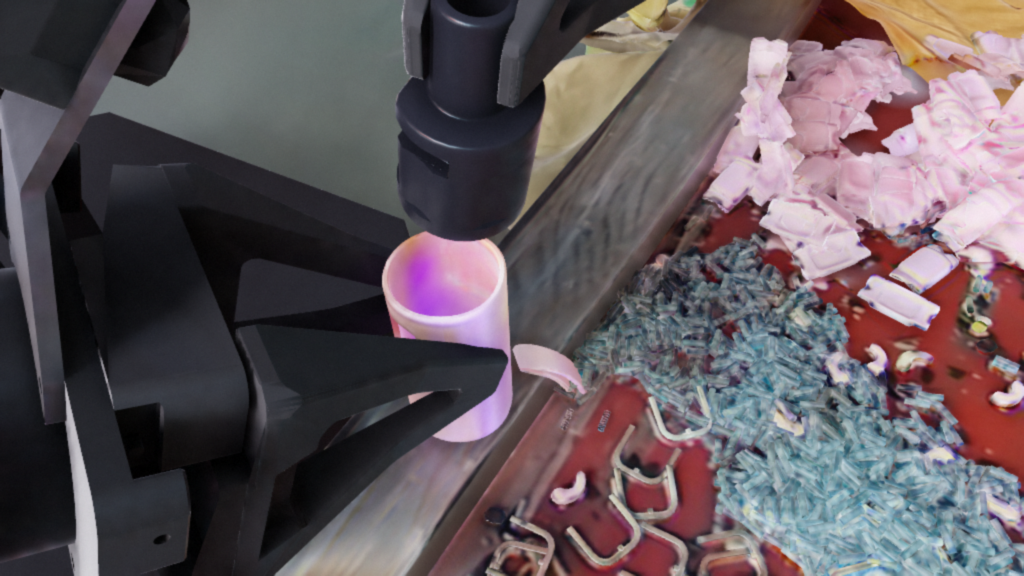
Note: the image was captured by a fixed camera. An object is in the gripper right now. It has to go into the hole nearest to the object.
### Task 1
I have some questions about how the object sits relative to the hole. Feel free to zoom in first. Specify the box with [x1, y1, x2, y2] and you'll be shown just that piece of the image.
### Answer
[220, 0, 780, 560]
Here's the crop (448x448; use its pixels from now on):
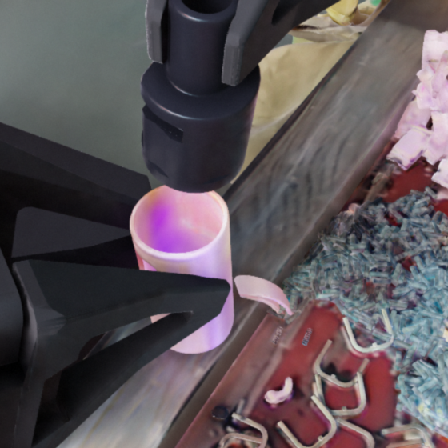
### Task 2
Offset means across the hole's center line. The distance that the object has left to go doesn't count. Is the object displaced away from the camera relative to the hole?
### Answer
No
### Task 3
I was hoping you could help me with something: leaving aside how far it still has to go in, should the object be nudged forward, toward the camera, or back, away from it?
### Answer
back
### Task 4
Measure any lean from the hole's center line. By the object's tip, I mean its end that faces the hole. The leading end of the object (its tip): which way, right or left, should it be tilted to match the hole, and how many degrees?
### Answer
Right, 6°
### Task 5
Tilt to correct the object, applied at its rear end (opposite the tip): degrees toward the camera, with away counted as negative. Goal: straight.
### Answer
-13°
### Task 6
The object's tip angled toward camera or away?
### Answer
away
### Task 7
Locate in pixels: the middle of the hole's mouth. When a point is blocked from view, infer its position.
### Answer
x=179, y=217
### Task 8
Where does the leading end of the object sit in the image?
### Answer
x=193, y=150
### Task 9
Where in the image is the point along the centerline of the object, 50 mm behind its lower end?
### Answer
x=205, y=4
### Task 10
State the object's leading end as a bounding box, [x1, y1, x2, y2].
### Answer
[142, 109, 245, 194]
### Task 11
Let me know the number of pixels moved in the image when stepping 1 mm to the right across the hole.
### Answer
3.2
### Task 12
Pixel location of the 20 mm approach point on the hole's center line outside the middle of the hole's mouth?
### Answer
x=172, y=171
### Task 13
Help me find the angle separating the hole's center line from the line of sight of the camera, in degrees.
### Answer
42°
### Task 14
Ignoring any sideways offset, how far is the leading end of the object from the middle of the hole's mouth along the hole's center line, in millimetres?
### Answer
32.6 mm
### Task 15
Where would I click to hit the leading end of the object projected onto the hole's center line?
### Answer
x=168, y=138
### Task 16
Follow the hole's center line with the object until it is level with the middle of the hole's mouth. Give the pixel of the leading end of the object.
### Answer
x=202, y=229
